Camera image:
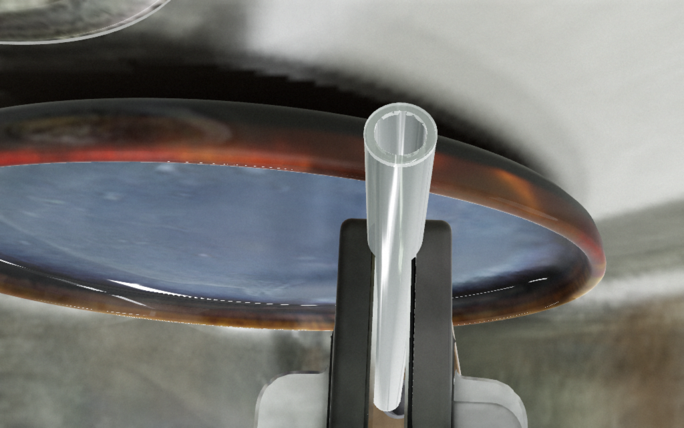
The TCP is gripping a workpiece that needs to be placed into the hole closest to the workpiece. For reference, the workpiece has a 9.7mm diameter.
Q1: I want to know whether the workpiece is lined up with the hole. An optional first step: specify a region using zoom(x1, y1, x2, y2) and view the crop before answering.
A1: zoom(330, 328, 430, 428)
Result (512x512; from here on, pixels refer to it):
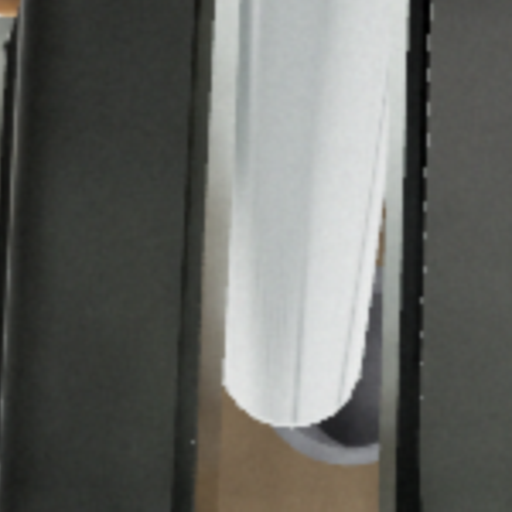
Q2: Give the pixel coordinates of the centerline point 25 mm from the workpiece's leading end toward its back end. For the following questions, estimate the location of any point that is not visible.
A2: (294, 263)
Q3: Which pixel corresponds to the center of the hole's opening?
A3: (347, 361)
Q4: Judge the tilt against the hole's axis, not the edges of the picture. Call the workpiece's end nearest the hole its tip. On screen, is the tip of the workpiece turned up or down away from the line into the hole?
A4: down
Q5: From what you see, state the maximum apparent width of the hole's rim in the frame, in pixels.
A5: 173
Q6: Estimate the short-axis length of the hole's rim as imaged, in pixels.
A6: 164
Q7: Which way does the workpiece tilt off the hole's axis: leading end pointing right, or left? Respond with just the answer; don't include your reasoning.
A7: left
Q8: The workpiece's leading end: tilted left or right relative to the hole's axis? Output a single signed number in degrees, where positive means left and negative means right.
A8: 9
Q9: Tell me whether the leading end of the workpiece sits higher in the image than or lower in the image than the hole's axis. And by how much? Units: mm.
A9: 0.2 mm higher
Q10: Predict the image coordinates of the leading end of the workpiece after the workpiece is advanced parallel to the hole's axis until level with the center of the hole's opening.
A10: (305, 358)
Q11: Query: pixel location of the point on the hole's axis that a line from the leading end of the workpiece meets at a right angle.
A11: (332, 356)
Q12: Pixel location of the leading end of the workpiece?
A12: (289, 353)
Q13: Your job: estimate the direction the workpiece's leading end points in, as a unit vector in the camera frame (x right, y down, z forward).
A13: [0.05, 0.46, 0.89]
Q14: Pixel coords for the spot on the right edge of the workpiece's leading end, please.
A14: (362, 354)
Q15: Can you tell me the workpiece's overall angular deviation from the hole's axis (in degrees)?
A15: 13
